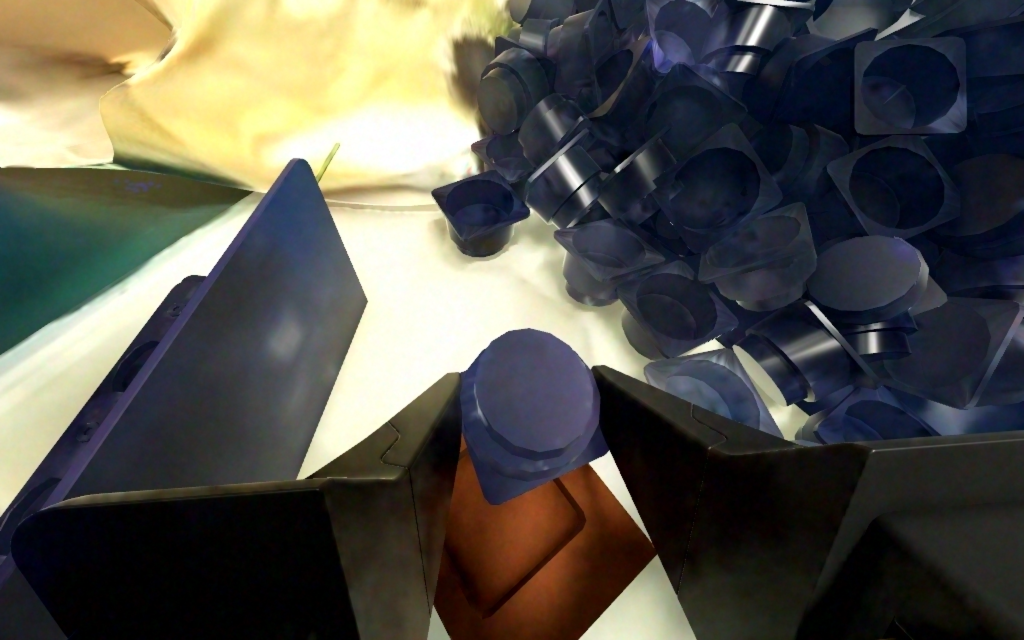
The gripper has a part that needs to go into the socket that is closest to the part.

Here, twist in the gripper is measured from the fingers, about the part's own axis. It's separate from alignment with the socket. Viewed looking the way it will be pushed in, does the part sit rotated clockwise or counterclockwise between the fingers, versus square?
counterclockwise
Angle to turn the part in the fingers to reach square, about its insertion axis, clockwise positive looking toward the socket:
+19°
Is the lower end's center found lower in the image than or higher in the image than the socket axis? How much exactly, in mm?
Higher, 26.6 mm
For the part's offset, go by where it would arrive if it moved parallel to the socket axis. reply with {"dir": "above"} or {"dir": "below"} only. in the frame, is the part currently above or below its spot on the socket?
{"dir": "above"}
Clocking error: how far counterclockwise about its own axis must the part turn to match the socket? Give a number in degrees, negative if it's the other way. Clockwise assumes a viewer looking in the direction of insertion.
14
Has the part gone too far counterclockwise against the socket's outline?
No
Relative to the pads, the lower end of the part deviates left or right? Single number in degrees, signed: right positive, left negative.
0
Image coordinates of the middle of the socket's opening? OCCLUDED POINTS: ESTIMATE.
(498, 506)
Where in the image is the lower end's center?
(525, 414)
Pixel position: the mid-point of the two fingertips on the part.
(523, 385)
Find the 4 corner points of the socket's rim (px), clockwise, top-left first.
(407, 491), (511, 414), (590, 521), (480, 626)
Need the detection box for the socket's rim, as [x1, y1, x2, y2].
[407, 414, 590, 626]
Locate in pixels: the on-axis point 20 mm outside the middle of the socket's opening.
(498, 503)
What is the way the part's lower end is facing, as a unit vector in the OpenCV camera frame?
[-0.04, 0.51, 0.86]
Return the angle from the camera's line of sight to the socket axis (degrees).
2°
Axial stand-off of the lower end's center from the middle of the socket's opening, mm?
Can't tell exactly from nearly end-on: about 3 to 17 mm. A side view would settle it.
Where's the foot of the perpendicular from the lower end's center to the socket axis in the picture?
(498, 504)
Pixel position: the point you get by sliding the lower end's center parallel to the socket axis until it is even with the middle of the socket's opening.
(522, 425)
